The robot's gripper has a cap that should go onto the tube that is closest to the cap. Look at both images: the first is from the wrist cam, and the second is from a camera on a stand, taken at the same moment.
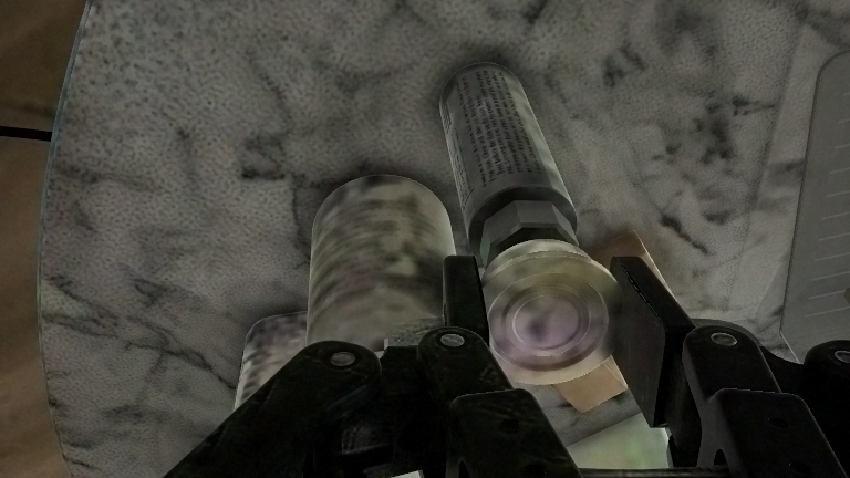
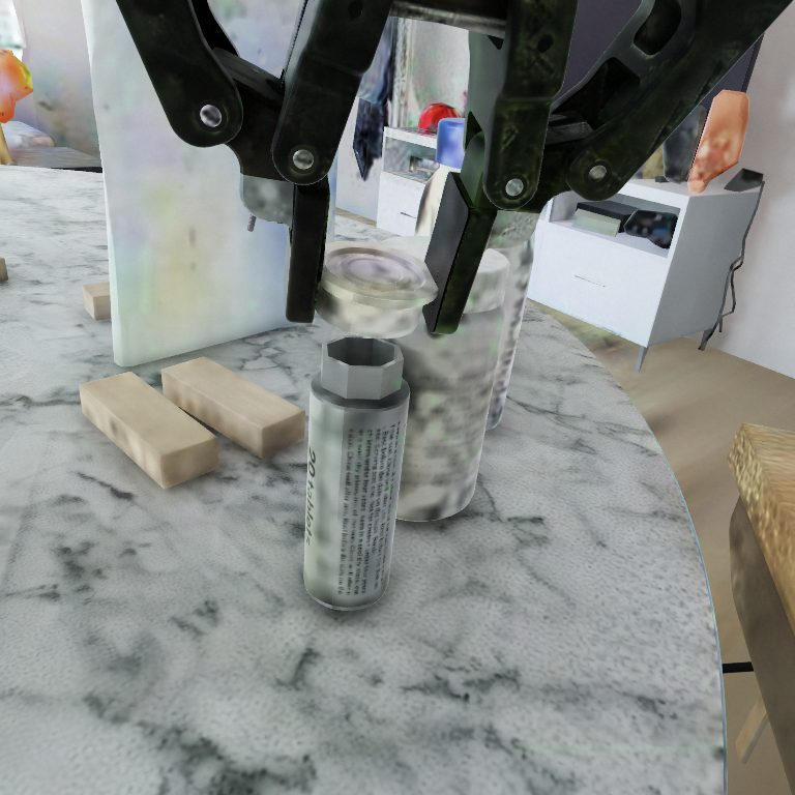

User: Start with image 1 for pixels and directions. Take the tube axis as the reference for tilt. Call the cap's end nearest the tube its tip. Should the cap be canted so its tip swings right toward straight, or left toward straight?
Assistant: Left
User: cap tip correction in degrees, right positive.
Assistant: -3
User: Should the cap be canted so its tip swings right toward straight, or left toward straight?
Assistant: Left
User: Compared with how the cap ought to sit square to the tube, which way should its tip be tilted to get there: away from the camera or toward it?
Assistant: Toward it
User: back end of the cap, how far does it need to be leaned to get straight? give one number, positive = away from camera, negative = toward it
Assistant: +9°
